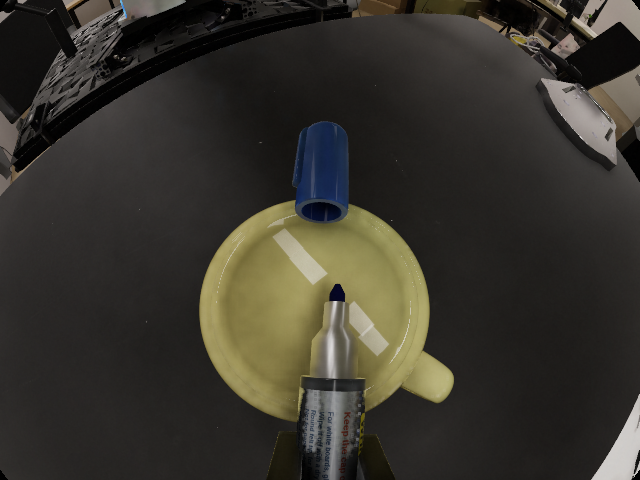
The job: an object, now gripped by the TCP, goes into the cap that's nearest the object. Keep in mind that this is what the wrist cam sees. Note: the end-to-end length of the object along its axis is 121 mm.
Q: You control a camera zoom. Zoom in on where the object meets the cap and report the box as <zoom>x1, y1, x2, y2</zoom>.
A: <zoom>180, 160, 420, 400</zoom>
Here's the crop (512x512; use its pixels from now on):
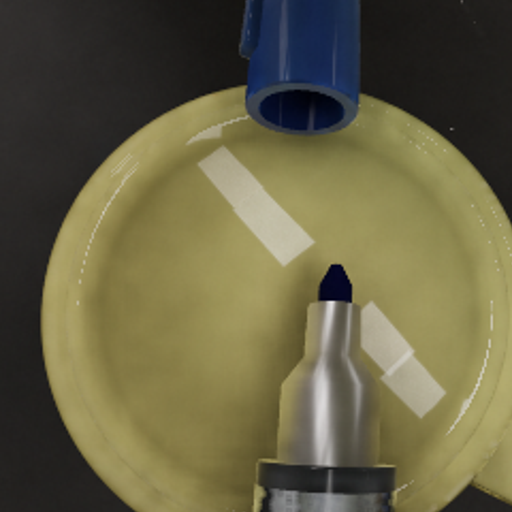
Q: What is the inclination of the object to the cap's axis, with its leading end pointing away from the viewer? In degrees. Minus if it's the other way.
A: 4.7
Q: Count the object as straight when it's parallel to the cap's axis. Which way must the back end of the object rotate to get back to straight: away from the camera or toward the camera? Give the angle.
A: Away from the camera, 4.7°
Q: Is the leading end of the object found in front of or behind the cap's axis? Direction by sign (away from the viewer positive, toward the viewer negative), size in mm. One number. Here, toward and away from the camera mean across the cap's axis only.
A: 0.1
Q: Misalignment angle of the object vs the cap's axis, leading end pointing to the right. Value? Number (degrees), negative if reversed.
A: 0.3
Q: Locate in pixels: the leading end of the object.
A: (336, 263)
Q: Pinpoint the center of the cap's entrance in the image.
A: (301, 111)
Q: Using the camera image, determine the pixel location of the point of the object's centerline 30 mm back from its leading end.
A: (326, 483)
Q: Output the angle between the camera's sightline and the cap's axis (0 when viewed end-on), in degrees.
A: 61.9°
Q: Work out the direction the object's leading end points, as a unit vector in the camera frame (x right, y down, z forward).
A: [0.06, -0.89, 0.45]
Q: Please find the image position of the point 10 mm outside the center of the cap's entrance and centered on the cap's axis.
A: (298, 171)
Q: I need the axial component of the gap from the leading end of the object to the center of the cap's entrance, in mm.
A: 23.4 mm
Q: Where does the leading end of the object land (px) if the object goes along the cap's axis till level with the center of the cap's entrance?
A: (341, 113)
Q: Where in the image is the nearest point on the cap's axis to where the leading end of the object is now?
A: (293, 261)
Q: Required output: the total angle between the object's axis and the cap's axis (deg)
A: 4.7°
